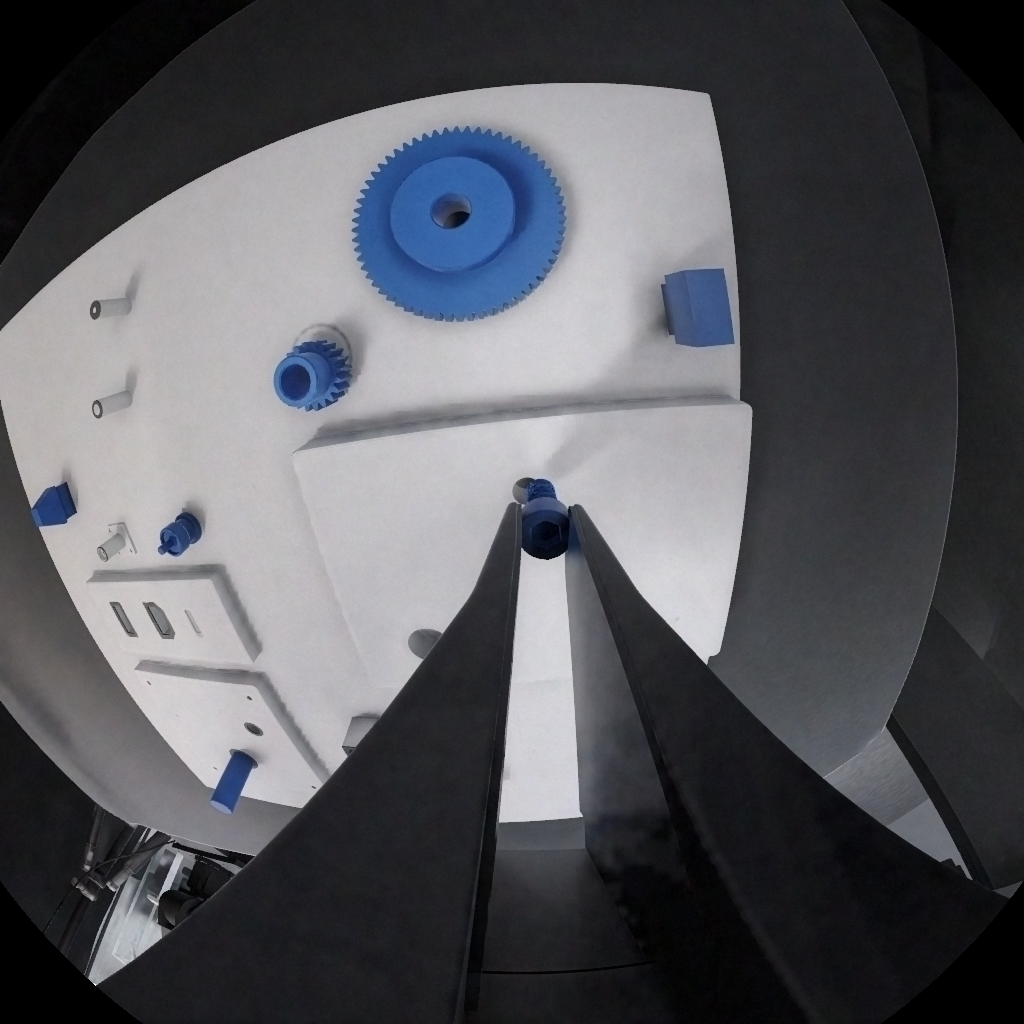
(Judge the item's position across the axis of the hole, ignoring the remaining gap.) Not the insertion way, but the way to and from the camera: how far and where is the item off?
3.2 mm too close to the camera
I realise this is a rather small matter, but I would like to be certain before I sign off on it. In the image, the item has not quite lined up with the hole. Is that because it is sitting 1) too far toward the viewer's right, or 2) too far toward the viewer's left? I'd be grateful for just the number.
1
